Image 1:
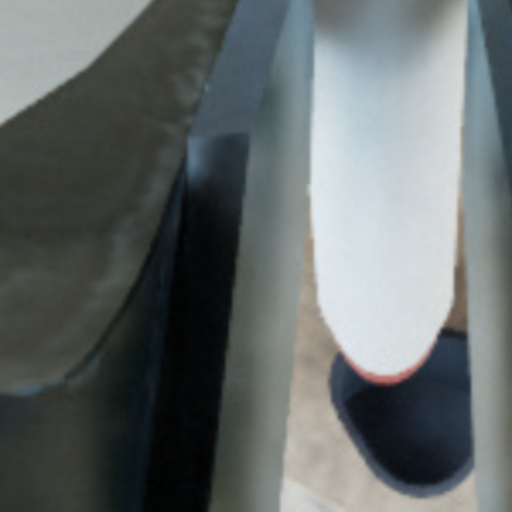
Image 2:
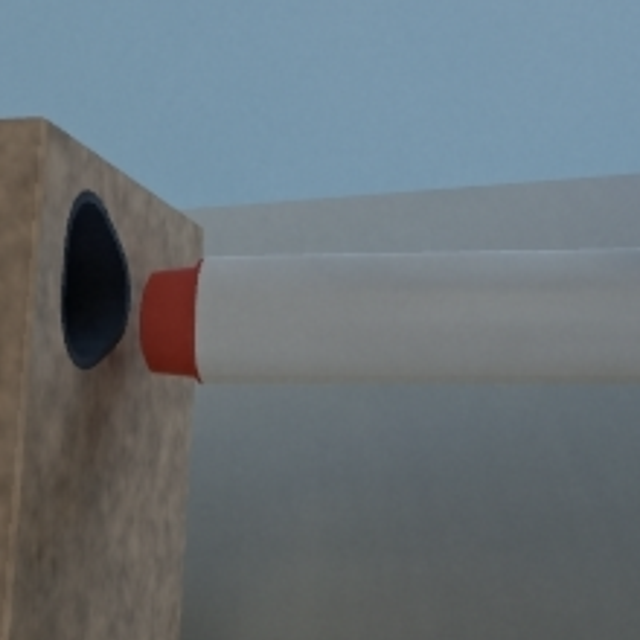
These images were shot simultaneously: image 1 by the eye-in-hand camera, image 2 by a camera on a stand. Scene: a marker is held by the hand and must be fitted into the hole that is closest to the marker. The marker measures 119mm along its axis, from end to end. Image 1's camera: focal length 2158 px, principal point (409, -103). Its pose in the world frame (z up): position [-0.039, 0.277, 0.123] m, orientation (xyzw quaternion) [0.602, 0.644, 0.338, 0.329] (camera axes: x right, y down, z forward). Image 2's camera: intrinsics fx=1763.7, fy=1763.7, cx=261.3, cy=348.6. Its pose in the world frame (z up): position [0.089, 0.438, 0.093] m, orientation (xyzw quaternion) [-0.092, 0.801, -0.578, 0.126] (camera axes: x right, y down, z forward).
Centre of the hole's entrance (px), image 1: (420, 402)
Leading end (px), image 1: (385, 333)
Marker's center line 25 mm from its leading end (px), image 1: (384, 215)
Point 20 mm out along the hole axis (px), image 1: (434, 319)
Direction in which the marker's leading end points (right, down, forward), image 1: [0.00, 0.56, 0.83]
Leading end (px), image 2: (151, 323)
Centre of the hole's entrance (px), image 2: (94, 283)
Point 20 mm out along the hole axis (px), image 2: (294, 281)
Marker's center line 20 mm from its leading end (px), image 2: (352, 322)
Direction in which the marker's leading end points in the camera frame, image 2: [-0.97, 0.00, 0.26]
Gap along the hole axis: 3.9 mm
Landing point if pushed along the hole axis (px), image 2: (114, 324)
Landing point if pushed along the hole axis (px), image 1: (383, 349)
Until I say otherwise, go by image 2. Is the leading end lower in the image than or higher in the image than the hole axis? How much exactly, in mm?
3.9 mm lower
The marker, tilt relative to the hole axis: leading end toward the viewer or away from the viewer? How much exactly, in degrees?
3° toward
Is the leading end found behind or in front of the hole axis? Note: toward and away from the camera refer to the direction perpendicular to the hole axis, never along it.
Behind
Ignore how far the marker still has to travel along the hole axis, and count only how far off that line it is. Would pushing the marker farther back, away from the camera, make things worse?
Yes
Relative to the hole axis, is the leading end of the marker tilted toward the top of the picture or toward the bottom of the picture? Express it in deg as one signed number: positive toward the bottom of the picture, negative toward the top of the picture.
0
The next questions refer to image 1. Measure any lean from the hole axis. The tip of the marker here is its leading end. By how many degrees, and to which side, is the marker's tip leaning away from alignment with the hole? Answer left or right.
3 degrees, right
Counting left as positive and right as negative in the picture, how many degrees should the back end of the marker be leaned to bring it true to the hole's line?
-3°
